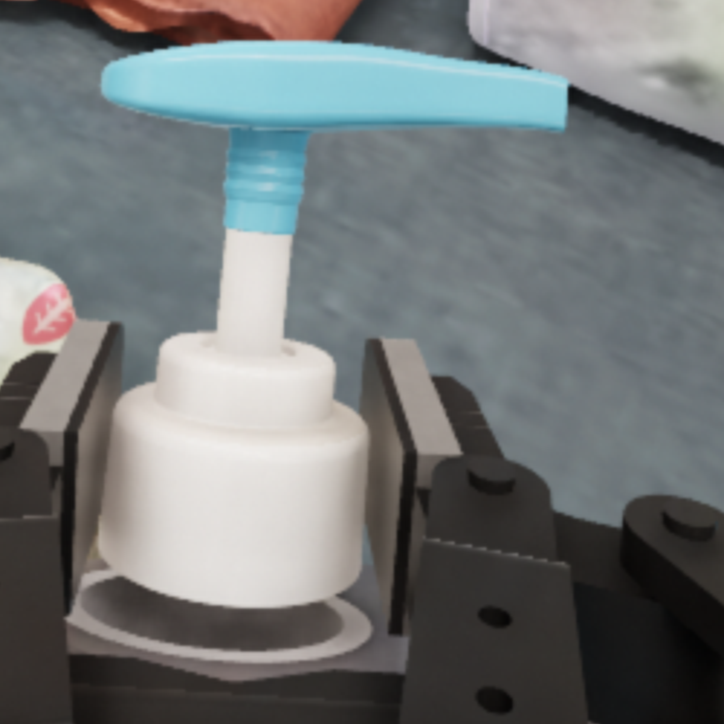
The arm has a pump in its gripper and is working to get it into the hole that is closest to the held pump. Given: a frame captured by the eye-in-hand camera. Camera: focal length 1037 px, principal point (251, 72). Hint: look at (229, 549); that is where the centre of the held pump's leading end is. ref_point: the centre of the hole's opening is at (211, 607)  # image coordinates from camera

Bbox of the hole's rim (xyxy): [78, 572, 343, 651]
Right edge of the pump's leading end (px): (360, 562)
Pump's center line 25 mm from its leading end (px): (246, 362)
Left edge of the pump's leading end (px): (98, 536)
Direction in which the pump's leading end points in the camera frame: [-0.10, 0.99, -0.08]
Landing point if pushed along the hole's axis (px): (222, 617)
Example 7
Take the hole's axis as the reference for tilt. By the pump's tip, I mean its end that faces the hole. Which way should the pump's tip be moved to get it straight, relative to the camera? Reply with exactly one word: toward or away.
toward
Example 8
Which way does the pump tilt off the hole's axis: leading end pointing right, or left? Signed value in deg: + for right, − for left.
0
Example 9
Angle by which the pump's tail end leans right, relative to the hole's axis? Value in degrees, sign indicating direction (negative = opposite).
0
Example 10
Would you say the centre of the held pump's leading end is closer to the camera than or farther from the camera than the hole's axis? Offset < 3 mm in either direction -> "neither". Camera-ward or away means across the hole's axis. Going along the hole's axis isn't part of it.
Closer
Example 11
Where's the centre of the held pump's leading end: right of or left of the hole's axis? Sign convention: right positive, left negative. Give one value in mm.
2
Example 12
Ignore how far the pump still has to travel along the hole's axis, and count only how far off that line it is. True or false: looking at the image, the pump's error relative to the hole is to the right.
True
